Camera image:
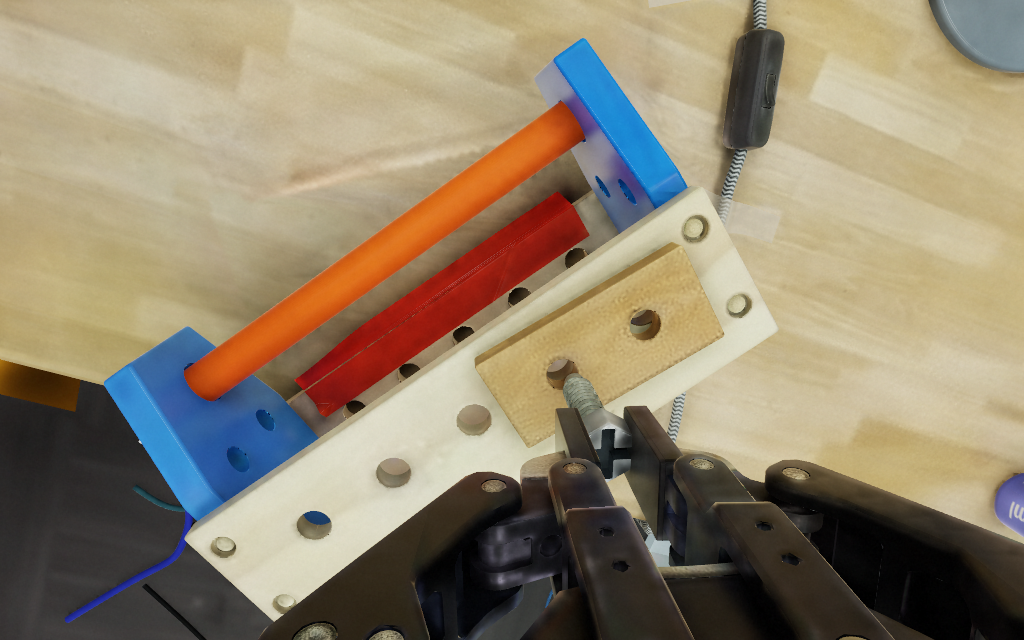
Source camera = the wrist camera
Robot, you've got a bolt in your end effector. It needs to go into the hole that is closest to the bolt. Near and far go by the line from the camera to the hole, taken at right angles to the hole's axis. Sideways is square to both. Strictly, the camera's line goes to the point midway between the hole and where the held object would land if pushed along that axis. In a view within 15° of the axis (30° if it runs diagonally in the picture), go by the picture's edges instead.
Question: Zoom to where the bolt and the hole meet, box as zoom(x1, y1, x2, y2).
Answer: zoom(540, 340, 640, 440)
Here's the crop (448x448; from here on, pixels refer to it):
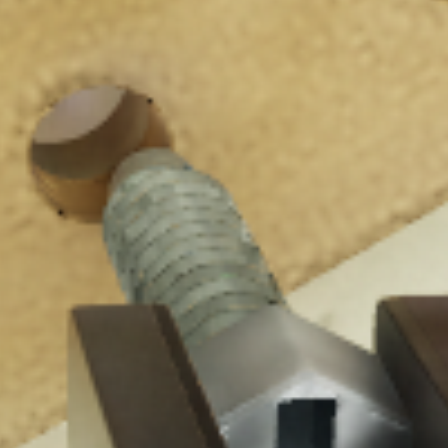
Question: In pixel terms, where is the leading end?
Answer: (151, 185)
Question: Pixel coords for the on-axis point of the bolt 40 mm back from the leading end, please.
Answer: (261, 424)
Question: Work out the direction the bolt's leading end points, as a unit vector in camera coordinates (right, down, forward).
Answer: [-0.08, -0.30, 0.95]
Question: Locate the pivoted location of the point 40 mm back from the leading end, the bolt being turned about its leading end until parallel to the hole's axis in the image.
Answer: (276, 414)
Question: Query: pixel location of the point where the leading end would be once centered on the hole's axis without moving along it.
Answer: (113, 179)
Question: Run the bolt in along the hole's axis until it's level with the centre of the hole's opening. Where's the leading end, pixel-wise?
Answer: (137, 161)
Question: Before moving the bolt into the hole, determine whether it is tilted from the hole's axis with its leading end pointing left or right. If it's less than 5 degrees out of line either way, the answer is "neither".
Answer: neither
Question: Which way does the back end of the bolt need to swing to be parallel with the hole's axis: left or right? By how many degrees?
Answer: Right, 2 degrees
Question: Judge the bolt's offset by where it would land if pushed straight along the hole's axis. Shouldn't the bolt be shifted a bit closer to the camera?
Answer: Yes
